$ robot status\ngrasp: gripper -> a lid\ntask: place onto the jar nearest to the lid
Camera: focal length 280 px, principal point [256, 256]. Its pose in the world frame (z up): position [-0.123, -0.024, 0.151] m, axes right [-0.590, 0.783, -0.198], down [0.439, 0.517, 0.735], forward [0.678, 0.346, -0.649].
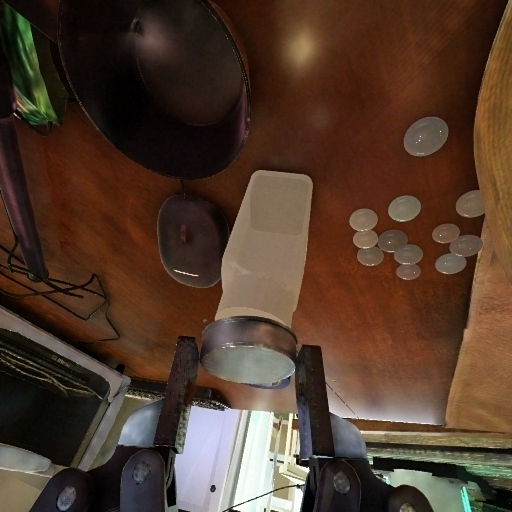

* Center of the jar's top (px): [251, 328]
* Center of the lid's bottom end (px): [249, 340]
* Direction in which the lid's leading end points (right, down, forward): [0.05, -0.73, 0.68]
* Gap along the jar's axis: 8 mm
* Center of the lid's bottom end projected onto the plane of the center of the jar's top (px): [253, 324]
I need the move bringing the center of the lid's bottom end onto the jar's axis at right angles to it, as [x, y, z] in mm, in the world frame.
[4.1, 2.2, 0.0]
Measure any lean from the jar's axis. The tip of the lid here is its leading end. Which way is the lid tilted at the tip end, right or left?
Left
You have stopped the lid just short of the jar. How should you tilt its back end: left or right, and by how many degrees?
Left, 8.5°
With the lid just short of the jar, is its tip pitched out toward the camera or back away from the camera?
Back away from the camera
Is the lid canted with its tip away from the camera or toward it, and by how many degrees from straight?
Tip away from the camera, 2.3°
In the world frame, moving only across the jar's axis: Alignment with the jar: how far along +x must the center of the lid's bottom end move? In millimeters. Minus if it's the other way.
4
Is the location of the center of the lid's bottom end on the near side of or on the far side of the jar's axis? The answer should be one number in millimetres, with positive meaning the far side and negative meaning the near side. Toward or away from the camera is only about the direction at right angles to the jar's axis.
-5
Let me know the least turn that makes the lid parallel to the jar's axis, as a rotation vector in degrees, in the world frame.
[6, 6, 0]
